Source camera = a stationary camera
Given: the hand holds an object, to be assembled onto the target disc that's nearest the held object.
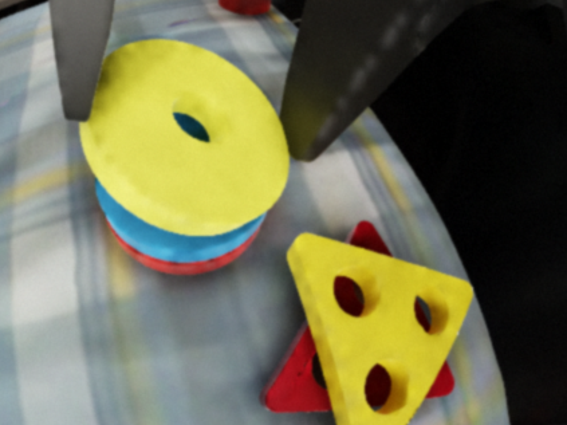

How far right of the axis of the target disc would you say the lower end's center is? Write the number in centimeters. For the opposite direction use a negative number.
0.03
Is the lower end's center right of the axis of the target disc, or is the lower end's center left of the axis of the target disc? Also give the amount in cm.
0.03 cm right
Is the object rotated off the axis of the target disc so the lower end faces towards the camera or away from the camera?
Away
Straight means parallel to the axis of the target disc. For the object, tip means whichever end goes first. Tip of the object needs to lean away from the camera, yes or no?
No
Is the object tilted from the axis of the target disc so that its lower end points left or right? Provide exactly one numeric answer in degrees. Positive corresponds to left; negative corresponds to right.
26
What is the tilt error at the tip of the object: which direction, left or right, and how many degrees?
Left, 26°
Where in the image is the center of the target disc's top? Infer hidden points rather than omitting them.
[184, 164]
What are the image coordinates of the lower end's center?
[184, 136]
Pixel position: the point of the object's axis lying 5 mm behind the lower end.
[194, 123]
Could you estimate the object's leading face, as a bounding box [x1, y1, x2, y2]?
[79, 61, 268, 236]
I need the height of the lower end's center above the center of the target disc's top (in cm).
1.08
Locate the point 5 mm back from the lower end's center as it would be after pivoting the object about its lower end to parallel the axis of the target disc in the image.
[183, 119]
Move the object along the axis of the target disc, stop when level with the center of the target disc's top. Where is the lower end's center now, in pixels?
[185, 166]
